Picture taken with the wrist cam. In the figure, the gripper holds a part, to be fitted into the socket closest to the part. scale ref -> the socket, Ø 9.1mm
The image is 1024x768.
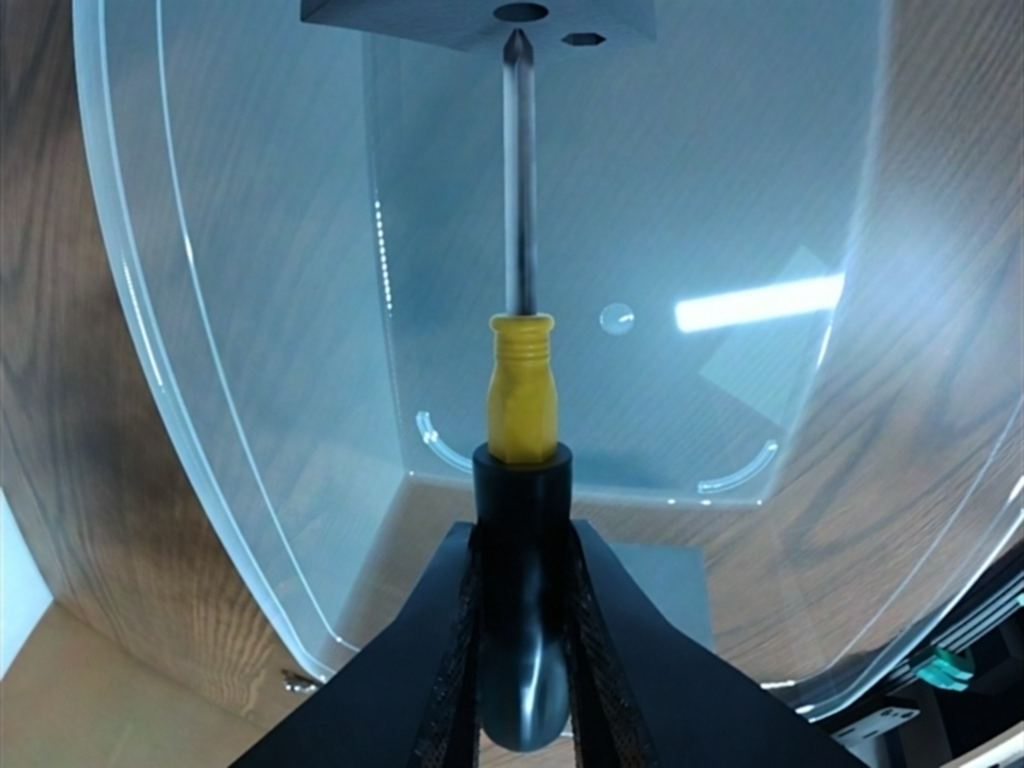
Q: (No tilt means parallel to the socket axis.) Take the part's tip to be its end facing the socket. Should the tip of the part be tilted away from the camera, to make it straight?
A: No

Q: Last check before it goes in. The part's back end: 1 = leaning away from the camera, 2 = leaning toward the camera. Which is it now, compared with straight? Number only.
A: 2

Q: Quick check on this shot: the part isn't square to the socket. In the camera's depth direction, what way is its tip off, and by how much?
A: Away from the camera, 5°
